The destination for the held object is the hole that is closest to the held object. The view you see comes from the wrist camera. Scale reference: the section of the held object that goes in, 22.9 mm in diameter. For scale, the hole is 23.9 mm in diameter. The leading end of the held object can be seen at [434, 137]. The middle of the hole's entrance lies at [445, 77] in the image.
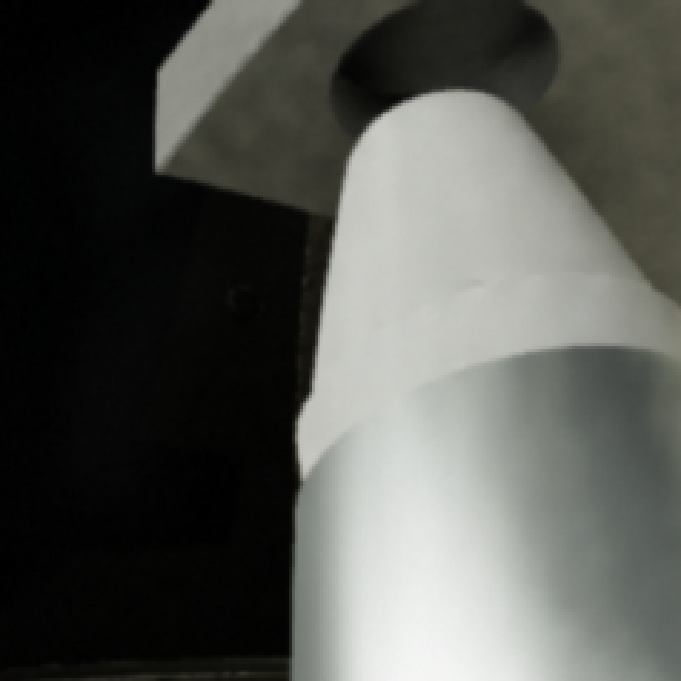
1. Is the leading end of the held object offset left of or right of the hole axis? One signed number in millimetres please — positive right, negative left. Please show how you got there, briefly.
Leading end at [434, 137], hole at [445, 77]
Gap along the axis ≈ 6.6 mm
Pushed straight in, it lands at [426, 102]
Its miss has a component of 23.4 px left
Scale that way ≈ 9.82 px/mm
Offset = 23.4 / 9.82 = 2.4 mm
Final answer: -2.4
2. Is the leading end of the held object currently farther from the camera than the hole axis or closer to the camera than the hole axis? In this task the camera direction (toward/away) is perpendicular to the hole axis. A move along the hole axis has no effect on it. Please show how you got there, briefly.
Leading end at [434, 137], hole at [445, 77]
Gap along the axis ≈ 6.6 mm
Pushed straight in, it lands at [426, 102]
Its miss has a component of 20.0 px farther from the camera
Scale that way ≈ 6.29 px/mm
Offset = 20.0 / 6.29 = 3.2 mm
Final answer: Farther
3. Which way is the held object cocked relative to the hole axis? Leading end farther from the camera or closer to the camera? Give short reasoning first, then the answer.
If it were straight, the held object would be seen about 42° from end-on
It's seen about 45° from end-on
Its rear end leans 45 - 42 = 3° farther from the camera, so its leading end points closer to the camera
Final answer: Closer
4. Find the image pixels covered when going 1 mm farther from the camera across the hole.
6.4
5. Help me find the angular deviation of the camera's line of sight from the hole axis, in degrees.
38
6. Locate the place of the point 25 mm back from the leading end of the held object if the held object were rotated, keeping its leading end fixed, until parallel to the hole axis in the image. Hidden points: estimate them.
[470, 296]
